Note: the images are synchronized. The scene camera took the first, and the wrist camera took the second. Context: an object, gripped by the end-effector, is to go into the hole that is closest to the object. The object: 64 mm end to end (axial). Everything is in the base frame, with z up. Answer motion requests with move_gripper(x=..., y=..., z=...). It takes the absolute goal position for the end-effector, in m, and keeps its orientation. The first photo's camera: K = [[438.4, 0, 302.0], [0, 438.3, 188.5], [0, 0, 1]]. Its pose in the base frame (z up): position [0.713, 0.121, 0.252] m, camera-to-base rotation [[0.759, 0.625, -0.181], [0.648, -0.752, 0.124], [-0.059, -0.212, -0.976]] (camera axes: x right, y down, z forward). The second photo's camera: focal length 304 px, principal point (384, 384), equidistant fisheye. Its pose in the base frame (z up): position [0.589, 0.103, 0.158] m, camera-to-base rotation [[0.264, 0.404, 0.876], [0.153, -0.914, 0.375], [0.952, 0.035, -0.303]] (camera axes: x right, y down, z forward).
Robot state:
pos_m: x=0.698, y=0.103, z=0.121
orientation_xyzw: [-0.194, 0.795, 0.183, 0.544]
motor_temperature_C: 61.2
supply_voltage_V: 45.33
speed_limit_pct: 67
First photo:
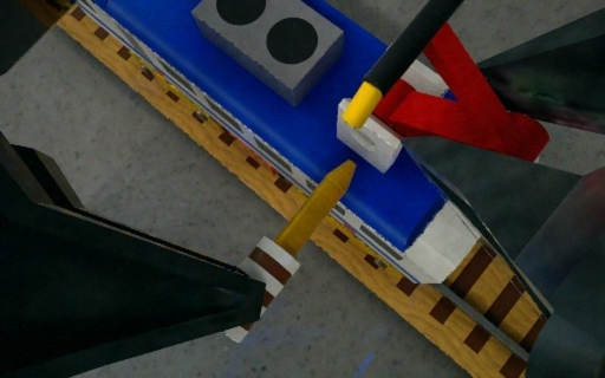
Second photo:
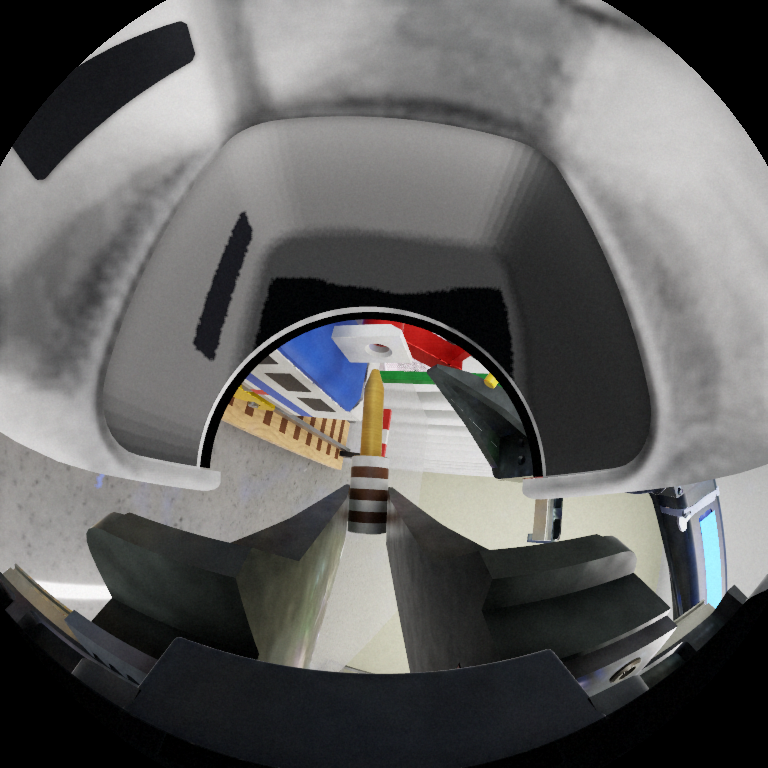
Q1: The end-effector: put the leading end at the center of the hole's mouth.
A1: move_gripper(x=0.696, y=0.111, z=0.122)

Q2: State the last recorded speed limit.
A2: 67%

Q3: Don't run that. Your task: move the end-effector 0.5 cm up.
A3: move_gripper(x=0.698, y=0.103, z=0.126)
